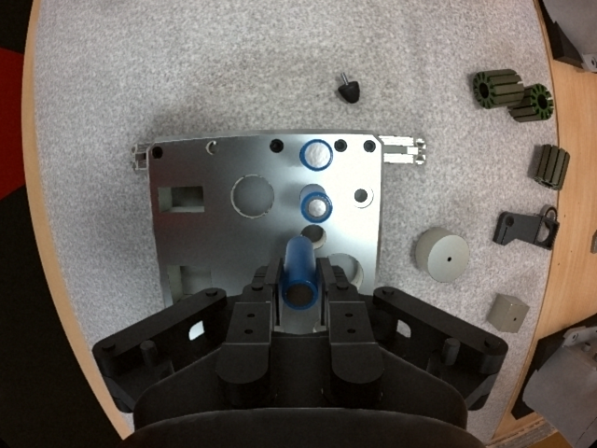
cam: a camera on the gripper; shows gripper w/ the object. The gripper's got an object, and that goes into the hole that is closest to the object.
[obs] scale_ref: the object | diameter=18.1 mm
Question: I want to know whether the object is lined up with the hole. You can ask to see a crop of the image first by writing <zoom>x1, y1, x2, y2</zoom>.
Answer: <zoom>250, 200, 350, 300</zoom>
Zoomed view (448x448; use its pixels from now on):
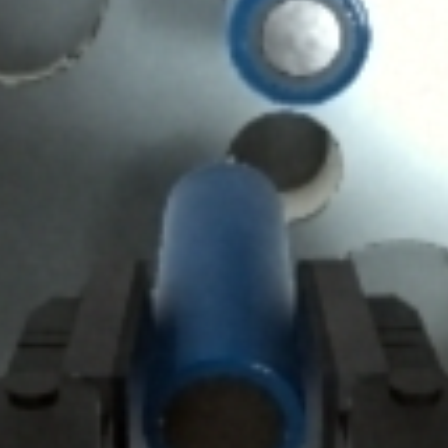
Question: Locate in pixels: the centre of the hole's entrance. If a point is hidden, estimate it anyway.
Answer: (284, 167)
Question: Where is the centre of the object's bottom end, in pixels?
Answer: (224, 215)
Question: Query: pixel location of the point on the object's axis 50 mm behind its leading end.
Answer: (224, 370)
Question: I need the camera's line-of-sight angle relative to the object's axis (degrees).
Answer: 22°
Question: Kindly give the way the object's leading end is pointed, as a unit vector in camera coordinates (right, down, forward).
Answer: [0.01, -0.29, 0.96]
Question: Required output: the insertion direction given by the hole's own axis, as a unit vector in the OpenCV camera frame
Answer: [0.00, -0.22, 0.98]
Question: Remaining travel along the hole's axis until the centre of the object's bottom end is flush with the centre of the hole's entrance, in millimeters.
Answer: Can't tell exactly from this far: about 1 to 23 mm. A closer look would settle it.
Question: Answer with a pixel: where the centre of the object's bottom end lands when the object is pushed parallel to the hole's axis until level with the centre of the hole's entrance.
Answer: (224, 186)
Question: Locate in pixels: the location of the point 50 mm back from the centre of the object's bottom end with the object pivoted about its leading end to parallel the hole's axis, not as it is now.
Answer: (227, 341)
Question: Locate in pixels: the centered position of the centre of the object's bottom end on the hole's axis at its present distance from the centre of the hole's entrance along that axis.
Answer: (289, 194)
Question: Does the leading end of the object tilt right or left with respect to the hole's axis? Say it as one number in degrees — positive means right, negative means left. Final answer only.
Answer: +1
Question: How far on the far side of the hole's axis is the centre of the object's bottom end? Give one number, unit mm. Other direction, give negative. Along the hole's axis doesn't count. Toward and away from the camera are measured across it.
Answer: +2.2
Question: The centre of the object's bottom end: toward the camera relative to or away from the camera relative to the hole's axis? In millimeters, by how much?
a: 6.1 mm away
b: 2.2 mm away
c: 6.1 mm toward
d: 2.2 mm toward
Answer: b
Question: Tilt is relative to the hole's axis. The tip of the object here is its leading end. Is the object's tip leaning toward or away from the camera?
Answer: It's leaning toward the camera.
